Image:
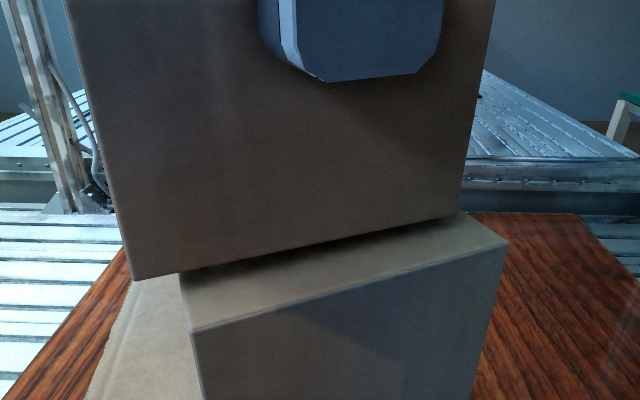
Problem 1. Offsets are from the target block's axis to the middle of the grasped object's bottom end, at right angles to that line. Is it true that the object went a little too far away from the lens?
Yes
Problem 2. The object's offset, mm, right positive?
-8.8 mm
